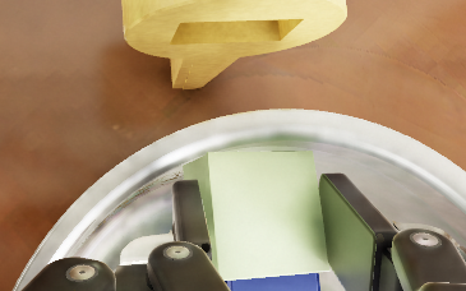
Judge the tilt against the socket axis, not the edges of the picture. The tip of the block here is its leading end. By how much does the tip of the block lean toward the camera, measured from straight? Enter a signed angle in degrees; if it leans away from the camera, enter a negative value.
-4°

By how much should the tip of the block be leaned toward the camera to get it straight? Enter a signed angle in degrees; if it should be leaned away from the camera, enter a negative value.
4°

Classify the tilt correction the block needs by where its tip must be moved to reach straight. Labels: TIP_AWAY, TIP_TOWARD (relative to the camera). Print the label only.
TIP_TOWARD

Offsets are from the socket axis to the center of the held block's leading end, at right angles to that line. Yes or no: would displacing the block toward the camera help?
Yes

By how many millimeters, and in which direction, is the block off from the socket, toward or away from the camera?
12.7 mm away from the camera
